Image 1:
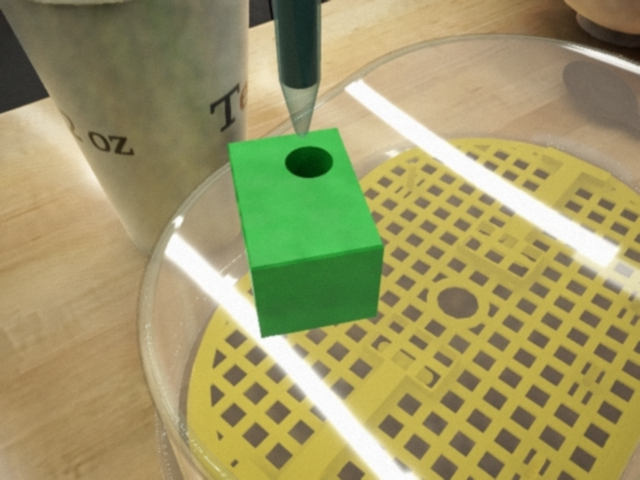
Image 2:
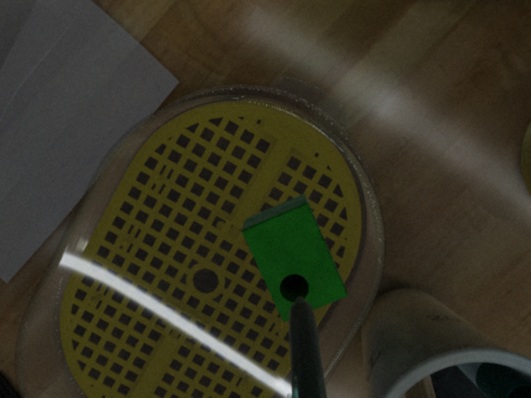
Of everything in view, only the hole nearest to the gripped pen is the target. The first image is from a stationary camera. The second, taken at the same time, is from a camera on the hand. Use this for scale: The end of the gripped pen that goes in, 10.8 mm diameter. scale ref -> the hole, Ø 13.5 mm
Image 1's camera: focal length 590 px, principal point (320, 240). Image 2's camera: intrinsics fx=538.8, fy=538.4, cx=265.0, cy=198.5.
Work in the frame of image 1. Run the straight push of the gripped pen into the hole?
No. Move the gripped pen 1.7 mm to the right and 3.6 mm toward the viewer. Then push it straight in.
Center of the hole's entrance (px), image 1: (309, 161)
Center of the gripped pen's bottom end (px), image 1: (301, 135)
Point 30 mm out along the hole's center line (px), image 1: (306, 67)
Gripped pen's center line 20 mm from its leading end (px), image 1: (299, 71)
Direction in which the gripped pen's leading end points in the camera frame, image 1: [0.00, 0.67, 0.74]
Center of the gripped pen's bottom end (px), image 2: (300, 299)
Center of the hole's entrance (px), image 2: (294, 288)
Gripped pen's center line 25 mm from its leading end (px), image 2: (302, 319)
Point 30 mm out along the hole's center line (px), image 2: (295, 311)
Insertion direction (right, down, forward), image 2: [0.03, -0.15, 0.99]
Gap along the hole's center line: 6.5 mm
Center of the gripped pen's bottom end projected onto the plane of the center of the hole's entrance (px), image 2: (299, 294)
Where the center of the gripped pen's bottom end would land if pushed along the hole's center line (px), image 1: (302, 153)
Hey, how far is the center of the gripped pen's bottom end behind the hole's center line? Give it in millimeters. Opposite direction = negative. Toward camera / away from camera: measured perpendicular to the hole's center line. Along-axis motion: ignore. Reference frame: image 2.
3.3
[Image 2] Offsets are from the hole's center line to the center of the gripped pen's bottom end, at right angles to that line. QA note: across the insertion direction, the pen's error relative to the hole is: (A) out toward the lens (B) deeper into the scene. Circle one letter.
B
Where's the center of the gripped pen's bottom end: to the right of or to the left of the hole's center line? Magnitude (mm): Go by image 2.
Right, 2.2 mm
